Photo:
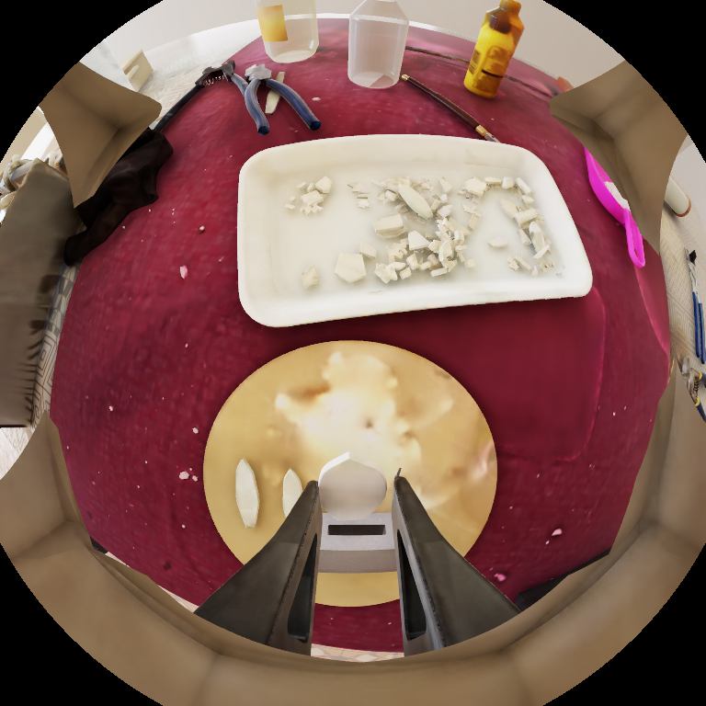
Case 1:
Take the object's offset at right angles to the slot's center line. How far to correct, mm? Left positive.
-4 mm

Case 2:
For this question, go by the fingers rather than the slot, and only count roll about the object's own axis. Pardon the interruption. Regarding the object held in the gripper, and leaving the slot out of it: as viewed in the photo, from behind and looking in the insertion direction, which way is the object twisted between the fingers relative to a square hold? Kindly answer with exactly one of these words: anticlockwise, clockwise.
anticlockwise

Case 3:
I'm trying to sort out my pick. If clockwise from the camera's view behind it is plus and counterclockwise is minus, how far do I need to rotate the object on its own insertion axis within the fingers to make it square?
3°

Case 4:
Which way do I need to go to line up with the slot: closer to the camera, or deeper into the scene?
Deeper into the scene.

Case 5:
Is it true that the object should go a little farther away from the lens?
Yes

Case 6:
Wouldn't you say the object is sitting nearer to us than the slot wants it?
Yes
